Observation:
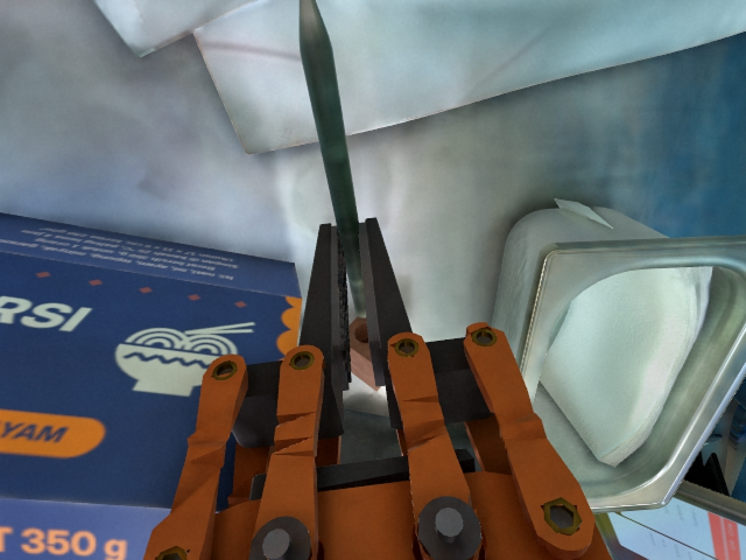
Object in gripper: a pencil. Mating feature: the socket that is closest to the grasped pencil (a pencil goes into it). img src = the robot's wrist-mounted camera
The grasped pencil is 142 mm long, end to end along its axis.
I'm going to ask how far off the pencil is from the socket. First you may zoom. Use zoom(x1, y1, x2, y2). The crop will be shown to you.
zoom(270, 240, 420, 390)
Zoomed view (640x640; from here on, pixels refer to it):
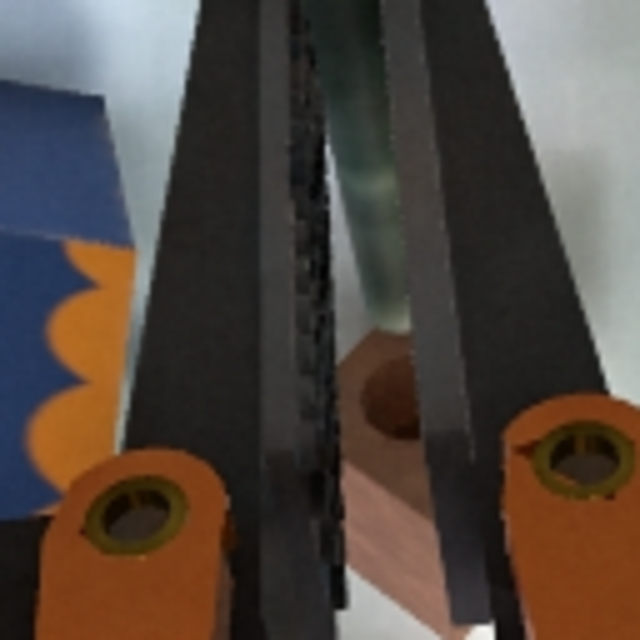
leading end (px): [400, 306]
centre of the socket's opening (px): [410, 397]
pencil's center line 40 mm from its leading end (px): [361, 87]
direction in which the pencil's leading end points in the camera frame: [0.08, 0.59, 0.81]
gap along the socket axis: 30 mm
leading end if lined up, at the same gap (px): [391, 257]
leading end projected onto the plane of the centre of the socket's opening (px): [419, 444]
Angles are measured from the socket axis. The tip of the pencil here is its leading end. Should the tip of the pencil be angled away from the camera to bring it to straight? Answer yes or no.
no
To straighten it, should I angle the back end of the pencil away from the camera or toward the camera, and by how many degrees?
Away from the camera, 4 degrees
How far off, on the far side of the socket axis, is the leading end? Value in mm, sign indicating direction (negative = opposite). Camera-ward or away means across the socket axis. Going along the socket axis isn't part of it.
-7
